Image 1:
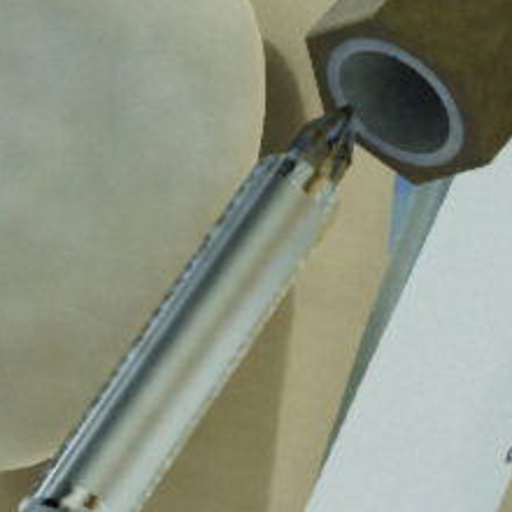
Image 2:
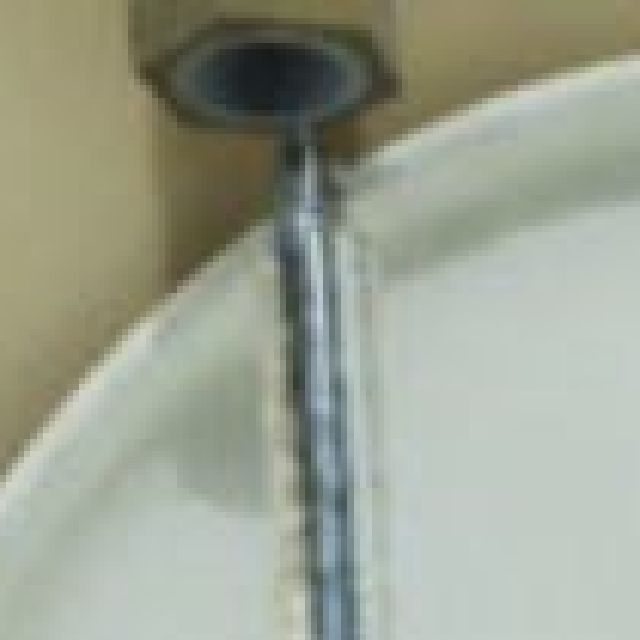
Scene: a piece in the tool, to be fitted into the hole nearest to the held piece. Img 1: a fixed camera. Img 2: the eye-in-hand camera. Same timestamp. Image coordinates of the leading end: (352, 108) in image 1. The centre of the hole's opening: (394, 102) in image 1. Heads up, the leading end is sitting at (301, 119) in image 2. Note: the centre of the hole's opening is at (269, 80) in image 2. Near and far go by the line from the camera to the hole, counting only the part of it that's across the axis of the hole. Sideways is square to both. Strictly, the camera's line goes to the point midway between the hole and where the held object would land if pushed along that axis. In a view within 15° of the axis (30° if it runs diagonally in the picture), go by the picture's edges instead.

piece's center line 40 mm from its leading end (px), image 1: (153, 399)
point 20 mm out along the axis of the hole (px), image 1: (282, 229)
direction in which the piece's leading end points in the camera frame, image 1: [0.47, -0.69, 0.55]
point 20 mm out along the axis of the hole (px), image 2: (285, 291)
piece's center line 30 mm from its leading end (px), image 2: (328, 470)
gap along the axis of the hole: 6 mm
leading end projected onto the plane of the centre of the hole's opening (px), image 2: (296, 62)
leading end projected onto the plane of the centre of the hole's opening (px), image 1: (383, 73)
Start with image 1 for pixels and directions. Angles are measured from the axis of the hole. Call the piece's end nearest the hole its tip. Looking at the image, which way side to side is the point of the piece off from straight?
Left
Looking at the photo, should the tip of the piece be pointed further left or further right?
It should be pointed further right.
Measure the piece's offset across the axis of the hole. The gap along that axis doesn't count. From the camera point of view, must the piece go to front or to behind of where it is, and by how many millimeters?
To behind, 3 mm
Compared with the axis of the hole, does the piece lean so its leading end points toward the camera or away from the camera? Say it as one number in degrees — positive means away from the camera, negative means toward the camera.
0
